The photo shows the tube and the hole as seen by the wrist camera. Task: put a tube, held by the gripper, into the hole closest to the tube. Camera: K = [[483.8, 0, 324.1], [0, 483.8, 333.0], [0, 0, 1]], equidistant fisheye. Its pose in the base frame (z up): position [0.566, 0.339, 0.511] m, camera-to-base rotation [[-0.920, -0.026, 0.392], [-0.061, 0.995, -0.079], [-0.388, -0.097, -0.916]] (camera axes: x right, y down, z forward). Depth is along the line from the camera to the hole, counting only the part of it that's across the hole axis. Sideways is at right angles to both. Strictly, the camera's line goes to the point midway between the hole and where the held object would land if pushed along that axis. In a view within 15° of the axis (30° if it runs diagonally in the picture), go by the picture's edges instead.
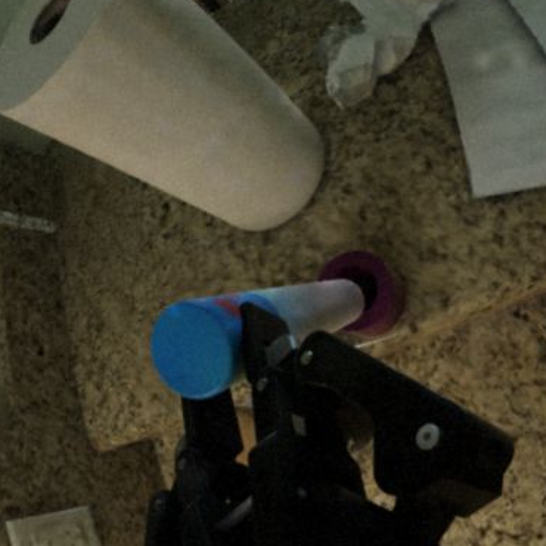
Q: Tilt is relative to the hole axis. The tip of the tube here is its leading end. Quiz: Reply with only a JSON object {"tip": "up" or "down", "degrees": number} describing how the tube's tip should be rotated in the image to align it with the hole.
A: {"tip": "down", "degrees": 10}
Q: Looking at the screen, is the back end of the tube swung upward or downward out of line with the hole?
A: downward
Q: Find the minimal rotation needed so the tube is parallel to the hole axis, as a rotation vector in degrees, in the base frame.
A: [14, 7, 0]
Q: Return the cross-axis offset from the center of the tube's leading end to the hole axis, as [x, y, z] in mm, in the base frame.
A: [-3.4, -10.8, 0.0]
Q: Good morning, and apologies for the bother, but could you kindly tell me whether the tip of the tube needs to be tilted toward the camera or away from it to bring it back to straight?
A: Toward
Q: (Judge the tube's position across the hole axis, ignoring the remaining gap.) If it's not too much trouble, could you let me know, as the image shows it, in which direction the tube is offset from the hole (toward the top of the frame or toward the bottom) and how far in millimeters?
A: Toward the bottom of the frame, 11 mm
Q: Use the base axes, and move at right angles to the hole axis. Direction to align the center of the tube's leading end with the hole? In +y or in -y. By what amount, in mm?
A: -y, 11 mm
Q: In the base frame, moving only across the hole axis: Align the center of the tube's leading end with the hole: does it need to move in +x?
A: no
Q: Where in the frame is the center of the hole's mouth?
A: [353, 290]
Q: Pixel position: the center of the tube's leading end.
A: [343, 301]
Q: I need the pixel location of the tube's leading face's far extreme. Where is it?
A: [322, 292]
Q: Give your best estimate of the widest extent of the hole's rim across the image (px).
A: 52 px
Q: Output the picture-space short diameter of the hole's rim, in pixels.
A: 47 px
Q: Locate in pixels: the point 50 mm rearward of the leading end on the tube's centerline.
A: [324, 308]
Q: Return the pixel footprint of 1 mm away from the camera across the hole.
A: 1.2
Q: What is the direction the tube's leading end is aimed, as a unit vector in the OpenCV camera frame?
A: [0.28, -0.15, 0.95]
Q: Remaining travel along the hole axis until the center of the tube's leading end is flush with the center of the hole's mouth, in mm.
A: Hard to tell from this far: about 0 to 38 mm. A closer look would help.
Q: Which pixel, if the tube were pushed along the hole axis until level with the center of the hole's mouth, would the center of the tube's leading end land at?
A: [348, 304]
